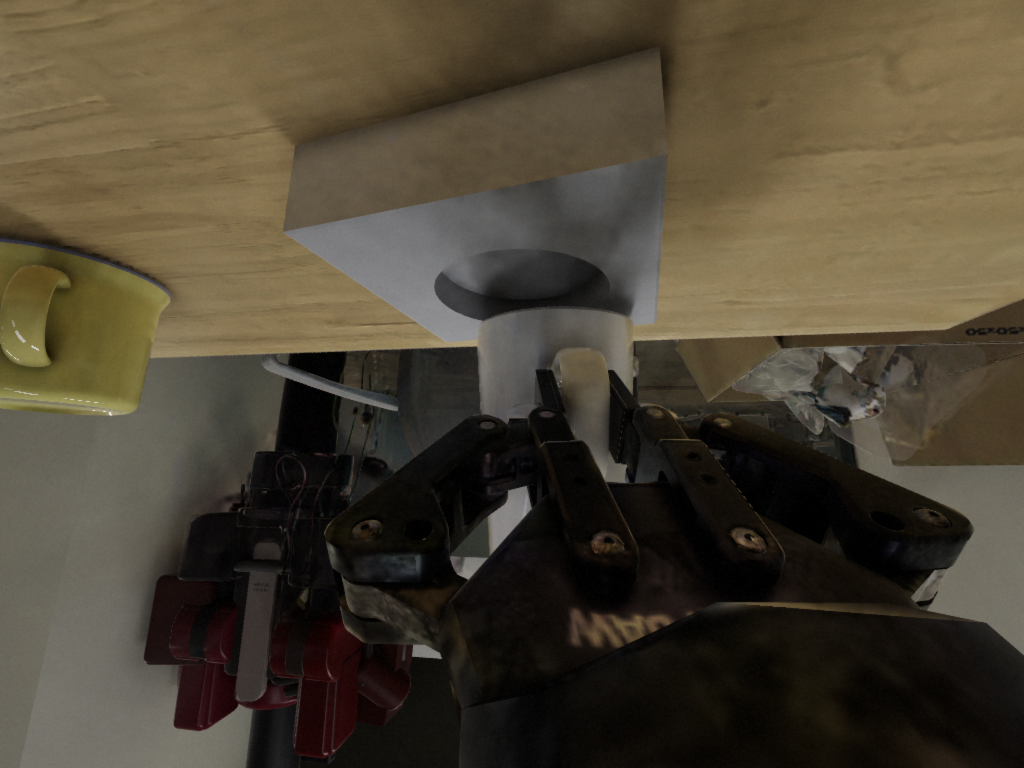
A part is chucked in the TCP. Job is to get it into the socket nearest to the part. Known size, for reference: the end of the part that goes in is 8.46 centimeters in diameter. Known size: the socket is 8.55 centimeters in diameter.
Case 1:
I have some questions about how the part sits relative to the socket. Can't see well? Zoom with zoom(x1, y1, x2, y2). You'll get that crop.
zoom(330, 170, 780, 620)
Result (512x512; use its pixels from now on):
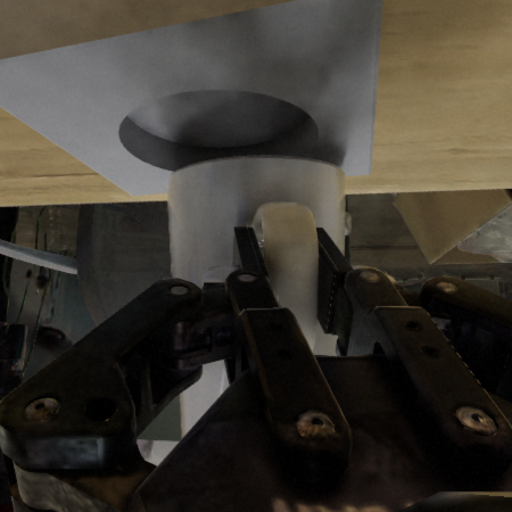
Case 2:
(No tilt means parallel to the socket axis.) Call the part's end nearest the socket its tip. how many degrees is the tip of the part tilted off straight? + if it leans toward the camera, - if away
+6°
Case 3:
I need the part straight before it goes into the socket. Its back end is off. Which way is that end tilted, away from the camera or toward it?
Away from the camera.
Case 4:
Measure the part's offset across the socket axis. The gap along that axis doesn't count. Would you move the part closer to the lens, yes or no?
Yes
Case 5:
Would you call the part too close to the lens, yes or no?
No
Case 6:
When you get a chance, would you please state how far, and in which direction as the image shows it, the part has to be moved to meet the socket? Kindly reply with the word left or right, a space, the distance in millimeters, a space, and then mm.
left 16.5 mm
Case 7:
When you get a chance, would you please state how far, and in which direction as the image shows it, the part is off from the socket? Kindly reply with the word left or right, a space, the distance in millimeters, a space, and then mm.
right 16.5 mm
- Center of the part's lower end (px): (254, 180)
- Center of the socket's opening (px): (218, 141)
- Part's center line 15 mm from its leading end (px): (255, 211)
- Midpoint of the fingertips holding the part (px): (276, 252)
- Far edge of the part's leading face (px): (251, 198)
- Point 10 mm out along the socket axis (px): (218, 163)
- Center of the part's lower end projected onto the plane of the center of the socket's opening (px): (254, 163)
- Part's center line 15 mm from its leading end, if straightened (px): (254, 210)
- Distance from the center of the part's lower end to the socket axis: 2.97 cm
